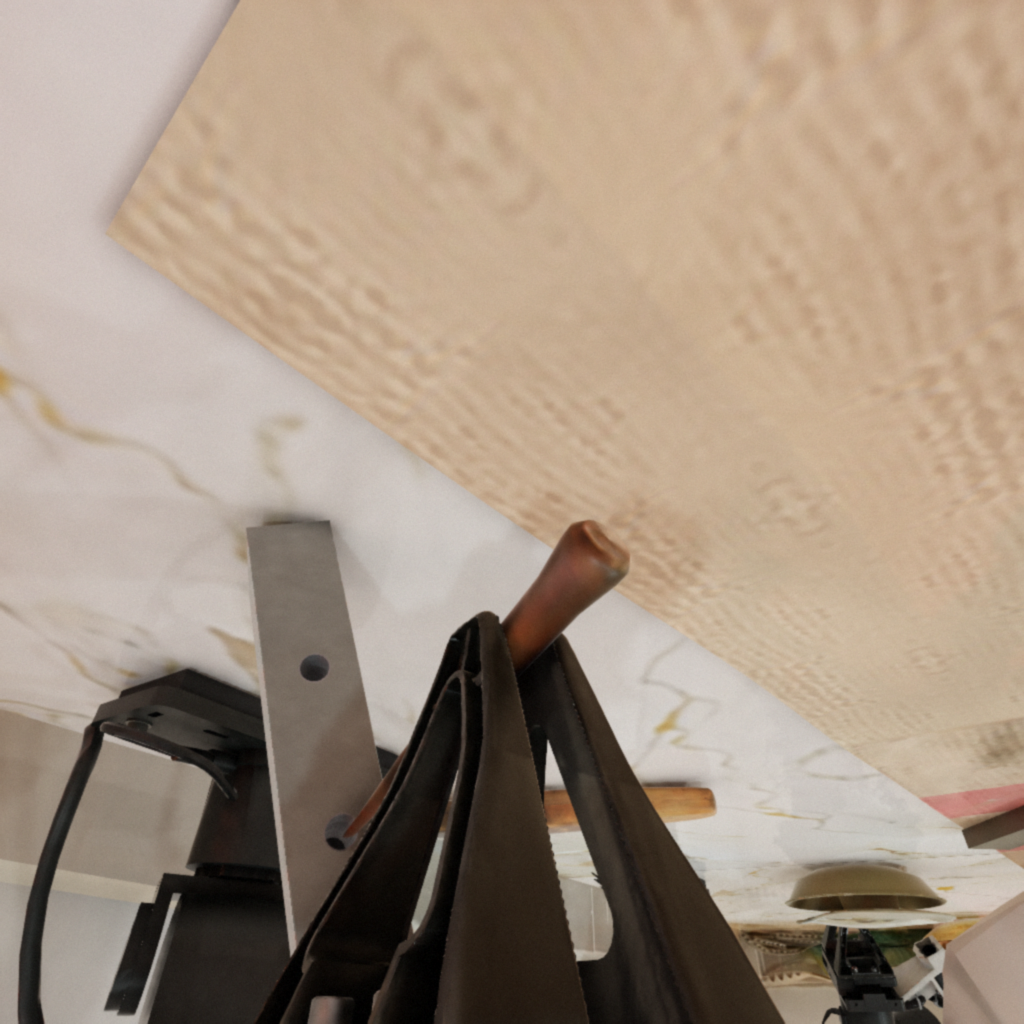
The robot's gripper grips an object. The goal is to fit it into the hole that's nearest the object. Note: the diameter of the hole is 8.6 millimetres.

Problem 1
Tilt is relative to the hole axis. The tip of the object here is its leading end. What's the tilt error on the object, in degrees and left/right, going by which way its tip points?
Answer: 17° left

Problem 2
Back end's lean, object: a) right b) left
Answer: a

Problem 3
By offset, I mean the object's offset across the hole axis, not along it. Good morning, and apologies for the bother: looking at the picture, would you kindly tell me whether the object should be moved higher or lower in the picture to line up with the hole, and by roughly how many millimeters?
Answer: Higher, by 1.6 mm

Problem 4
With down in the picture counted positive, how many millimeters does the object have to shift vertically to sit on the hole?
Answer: -1.6 mm

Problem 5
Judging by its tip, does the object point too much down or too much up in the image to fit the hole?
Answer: down

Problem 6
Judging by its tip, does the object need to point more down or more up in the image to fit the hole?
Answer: up

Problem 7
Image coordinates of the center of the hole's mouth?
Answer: (341, 831)

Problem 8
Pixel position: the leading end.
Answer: (347, 836)

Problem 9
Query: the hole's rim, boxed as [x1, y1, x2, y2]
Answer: [324, 814, 358, 849]

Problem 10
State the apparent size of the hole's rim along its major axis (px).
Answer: 36 px

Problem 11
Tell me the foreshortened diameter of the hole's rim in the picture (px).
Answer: 32 px

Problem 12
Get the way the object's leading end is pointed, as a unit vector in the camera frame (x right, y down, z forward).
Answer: [-0.56, 0.72, 0.41]

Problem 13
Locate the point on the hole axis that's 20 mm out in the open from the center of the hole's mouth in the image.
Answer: (349, 816)

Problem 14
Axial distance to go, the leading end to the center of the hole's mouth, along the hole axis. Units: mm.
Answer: Can't tell exactly when looking along the axis: roughly 0 to 11 mm. A side view would settle it.

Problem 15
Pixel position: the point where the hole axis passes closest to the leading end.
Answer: (342, 829)

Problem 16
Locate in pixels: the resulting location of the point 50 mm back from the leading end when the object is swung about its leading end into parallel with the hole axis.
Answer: (372, 790)

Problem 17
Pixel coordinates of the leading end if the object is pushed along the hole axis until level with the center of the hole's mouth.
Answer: (346, 838)
